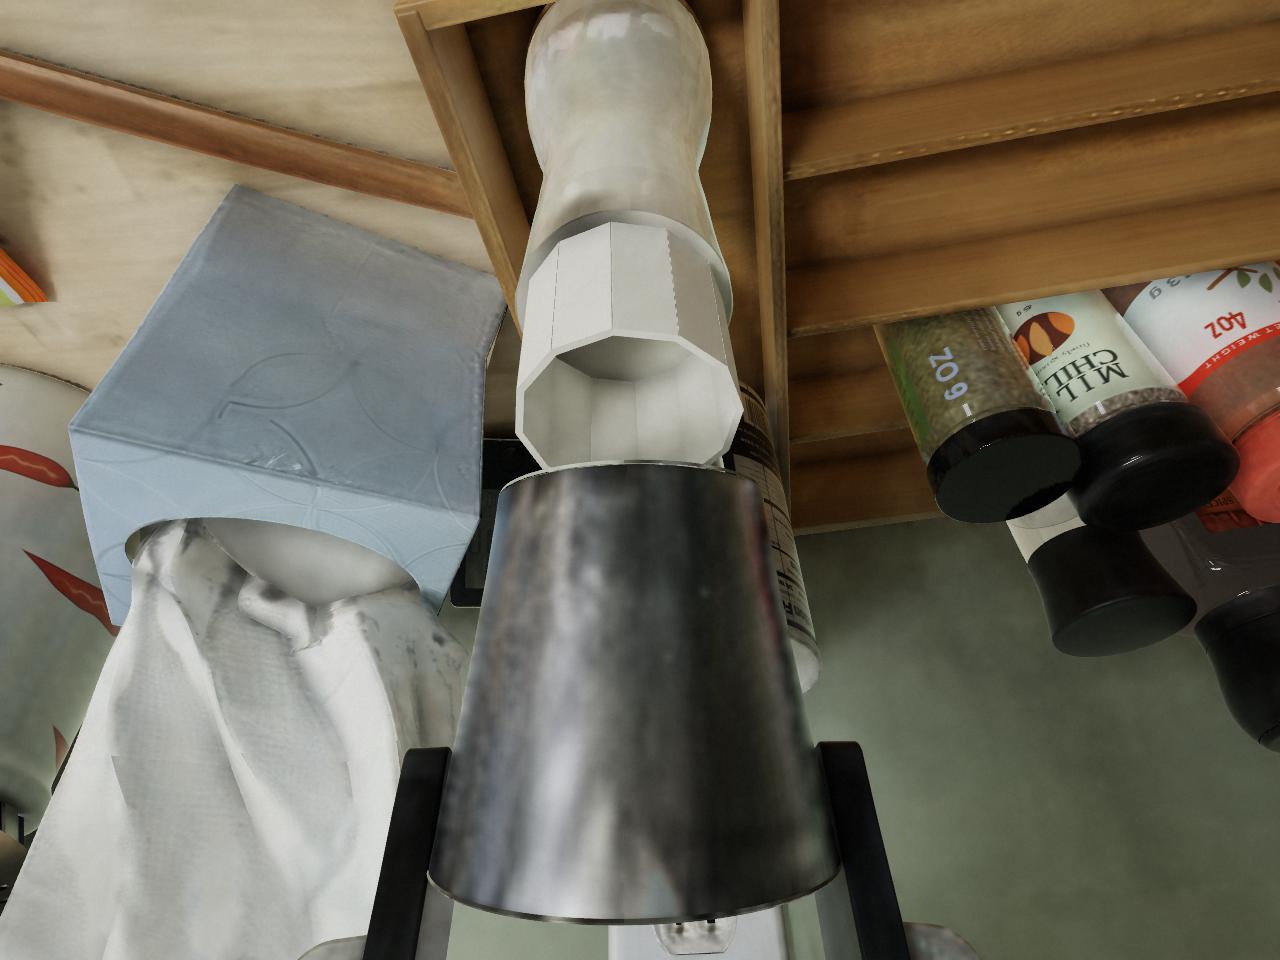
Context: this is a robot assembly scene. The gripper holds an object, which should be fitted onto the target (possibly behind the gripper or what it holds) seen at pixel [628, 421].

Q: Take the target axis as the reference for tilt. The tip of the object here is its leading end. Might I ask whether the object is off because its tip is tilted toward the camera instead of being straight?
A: Yes
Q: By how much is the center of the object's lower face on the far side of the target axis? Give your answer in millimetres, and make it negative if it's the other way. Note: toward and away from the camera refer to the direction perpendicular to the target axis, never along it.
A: +8.1
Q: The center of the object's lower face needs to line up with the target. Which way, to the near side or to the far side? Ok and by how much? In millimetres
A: Near side, 8.1 mm
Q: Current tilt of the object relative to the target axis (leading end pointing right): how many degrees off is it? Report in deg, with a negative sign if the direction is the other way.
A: +1
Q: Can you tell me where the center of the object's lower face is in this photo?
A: [630, 498]
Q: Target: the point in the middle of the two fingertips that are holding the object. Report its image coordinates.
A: [632, 730]
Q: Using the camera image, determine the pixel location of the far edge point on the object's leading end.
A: [632, 525]
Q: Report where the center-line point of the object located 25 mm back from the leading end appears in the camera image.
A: [633, 637]
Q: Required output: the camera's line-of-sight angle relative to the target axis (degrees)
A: 45°
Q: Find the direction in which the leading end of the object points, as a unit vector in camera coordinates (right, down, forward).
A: [-0.02, -0.96, 0.27]
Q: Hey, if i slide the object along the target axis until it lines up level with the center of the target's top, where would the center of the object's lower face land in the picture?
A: [629, 451]
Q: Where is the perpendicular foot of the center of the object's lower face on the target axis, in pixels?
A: [630, 469]
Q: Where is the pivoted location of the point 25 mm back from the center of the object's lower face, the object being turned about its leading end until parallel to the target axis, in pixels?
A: [635, 618]
